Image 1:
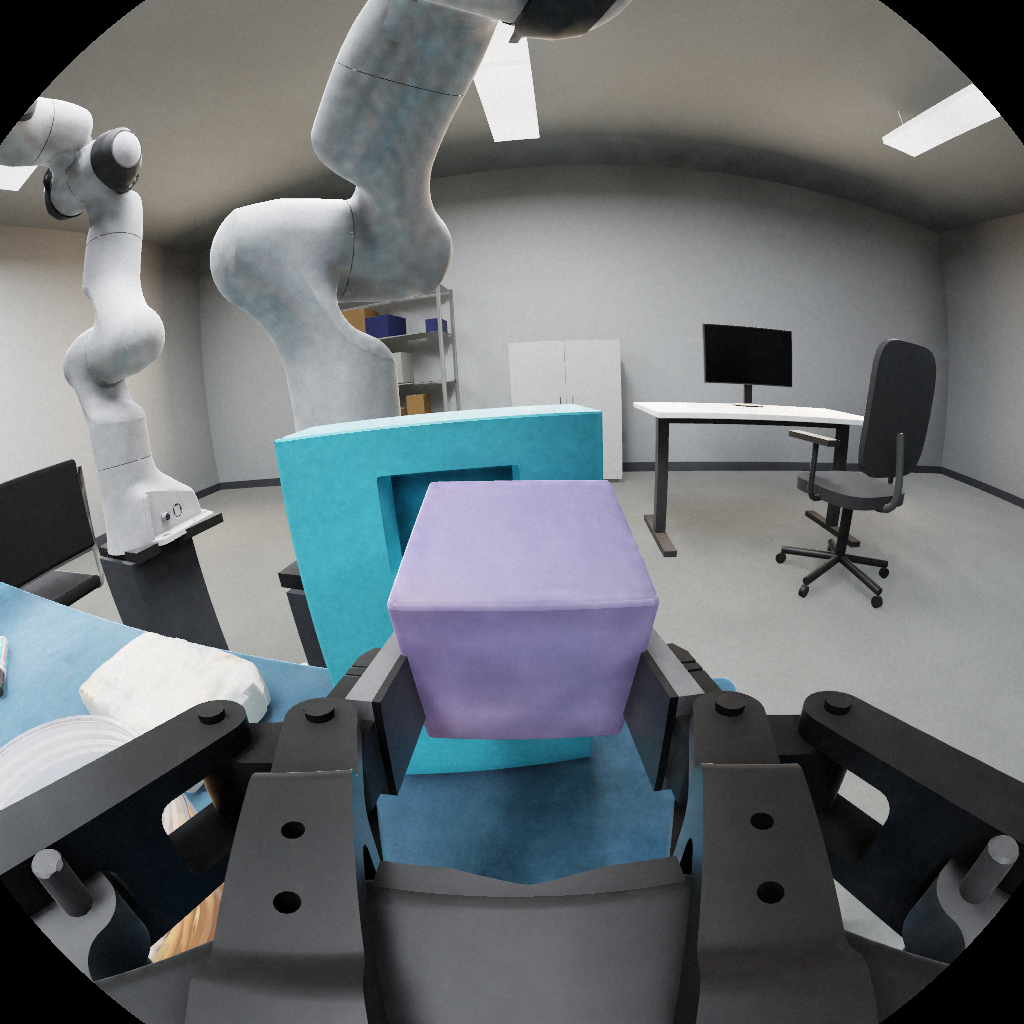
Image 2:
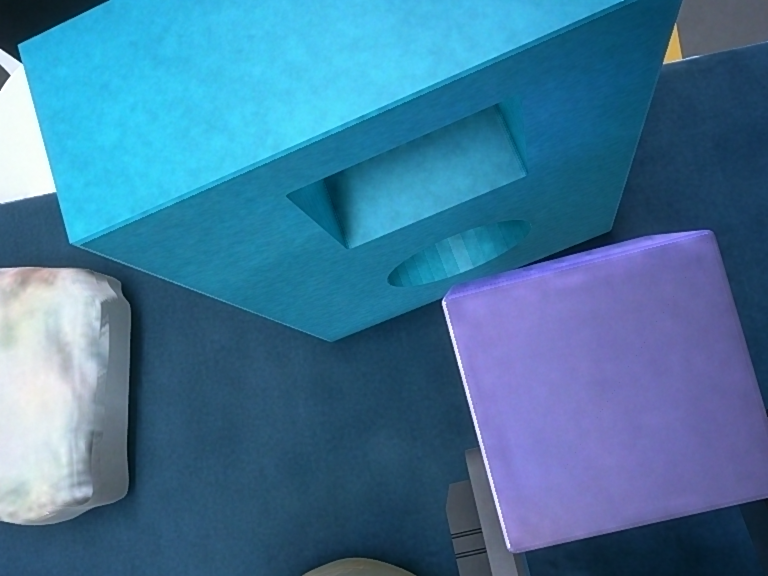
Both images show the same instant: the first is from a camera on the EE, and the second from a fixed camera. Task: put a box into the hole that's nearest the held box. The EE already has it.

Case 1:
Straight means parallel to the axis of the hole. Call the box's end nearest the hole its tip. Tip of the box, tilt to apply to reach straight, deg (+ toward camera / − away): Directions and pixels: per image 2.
-14°

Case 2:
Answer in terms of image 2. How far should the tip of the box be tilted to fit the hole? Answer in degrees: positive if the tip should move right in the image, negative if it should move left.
-7°

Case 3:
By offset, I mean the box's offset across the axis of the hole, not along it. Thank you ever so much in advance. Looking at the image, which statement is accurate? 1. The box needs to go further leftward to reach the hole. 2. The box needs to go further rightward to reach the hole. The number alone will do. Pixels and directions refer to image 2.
1

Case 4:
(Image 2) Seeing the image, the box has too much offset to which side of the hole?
The right

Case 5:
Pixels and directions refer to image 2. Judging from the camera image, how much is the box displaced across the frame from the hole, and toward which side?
21.8 mm toward the right

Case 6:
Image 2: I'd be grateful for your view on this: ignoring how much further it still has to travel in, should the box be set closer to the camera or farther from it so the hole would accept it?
farther

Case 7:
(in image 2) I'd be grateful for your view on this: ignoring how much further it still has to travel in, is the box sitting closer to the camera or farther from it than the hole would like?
closer
